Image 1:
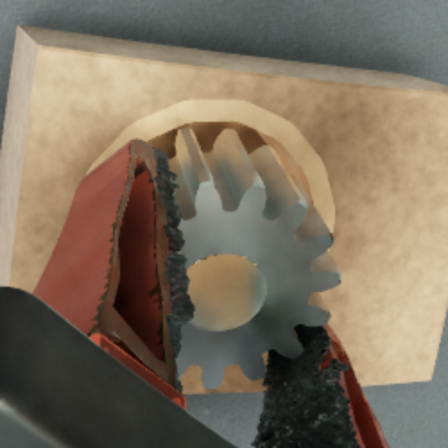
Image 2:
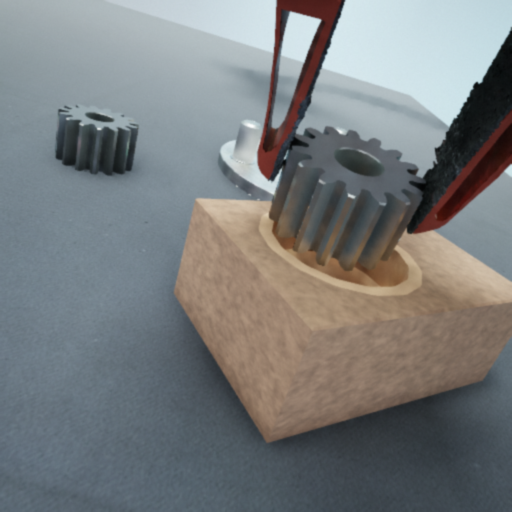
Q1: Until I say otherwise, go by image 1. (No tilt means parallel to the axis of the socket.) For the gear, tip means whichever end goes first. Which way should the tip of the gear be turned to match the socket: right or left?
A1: Left
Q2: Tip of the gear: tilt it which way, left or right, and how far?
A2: 9° to the left
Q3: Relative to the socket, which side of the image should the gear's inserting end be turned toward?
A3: Left
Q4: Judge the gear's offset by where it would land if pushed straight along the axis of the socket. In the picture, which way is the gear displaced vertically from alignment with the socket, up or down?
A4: Up
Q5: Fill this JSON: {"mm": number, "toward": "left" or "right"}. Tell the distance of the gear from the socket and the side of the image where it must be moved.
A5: {"mm": 3.6, "toward": "right"}
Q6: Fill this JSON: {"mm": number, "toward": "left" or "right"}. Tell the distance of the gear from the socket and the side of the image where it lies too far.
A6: {"mm": 3.6, "toward": "left"}
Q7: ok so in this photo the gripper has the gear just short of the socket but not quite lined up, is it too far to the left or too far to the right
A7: too far to the left
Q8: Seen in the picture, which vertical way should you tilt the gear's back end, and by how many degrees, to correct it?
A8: Up, 9°
